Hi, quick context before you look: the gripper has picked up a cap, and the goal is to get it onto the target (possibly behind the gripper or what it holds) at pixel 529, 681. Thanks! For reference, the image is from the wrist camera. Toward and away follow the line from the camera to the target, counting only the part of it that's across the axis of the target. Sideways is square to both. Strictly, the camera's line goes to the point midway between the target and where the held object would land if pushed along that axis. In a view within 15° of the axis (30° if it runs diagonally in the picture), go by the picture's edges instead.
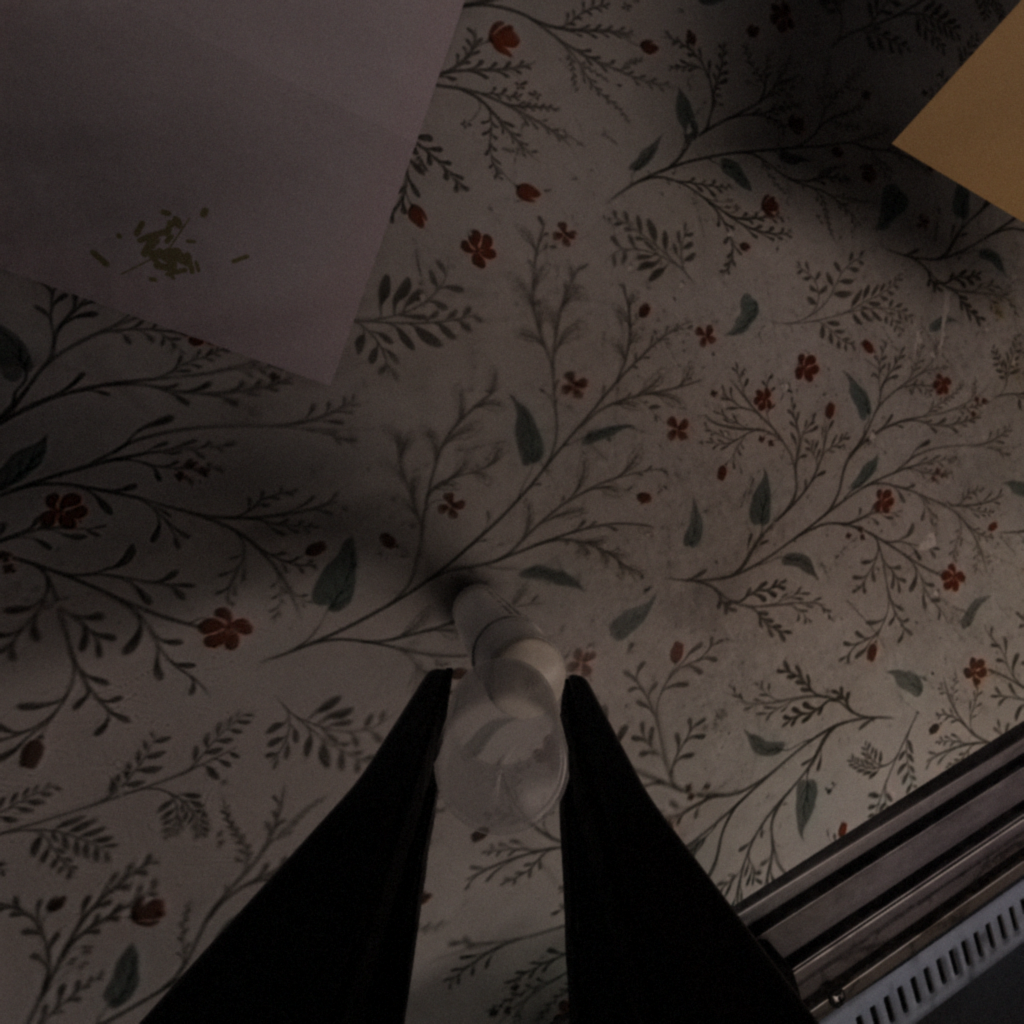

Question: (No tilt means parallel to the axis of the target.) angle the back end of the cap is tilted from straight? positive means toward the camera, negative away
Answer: +9°

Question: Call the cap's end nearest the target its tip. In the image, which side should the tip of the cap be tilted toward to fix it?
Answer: Left

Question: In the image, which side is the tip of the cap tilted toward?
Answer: Right

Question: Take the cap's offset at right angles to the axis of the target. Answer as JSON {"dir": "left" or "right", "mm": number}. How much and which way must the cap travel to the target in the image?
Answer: {"dir": "right", "mm": 9.7}

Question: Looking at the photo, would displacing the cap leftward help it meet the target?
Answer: No
